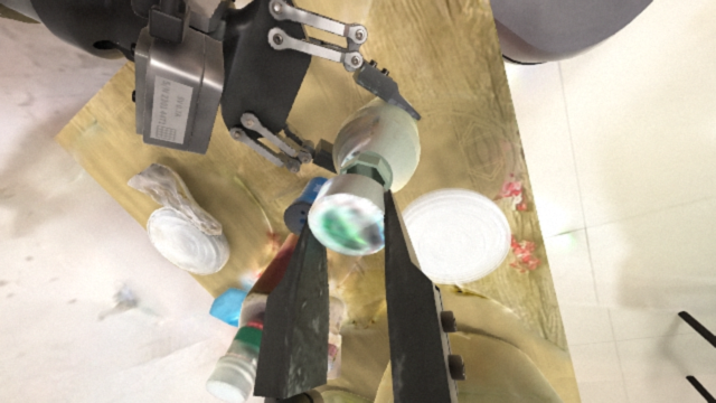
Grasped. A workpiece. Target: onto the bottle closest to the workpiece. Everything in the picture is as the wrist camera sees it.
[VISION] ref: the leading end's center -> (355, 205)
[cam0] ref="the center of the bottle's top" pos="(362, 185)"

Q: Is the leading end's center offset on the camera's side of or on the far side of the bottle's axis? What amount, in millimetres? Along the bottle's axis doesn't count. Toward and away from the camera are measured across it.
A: 0.4 mm to the camera's side

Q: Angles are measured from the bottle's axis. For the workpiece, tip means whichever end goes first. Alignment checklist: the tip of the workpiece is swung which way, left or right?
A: left

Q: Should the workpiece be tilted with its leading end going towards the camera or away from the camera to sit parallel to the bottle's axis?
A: Away

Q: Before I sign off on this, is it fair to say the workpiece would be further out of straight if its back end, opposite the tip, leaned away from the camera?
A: Yes
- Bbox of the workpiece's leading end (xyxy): [318, 172, 393, 232]
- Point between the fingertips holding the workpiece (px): (351, 201)
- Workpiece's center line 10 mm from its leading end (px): (350, 221)
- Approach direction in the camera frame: [0.17, -0.47, 0.86]
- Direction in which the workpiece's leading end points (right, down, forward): [0.15, -0.61, 0.78]
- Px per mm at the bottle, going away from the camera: 1.9
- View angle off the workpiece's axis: 40°
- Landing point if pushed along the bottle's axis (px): (362, 185)
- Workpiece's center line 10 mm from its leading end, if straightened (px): (350, 218)
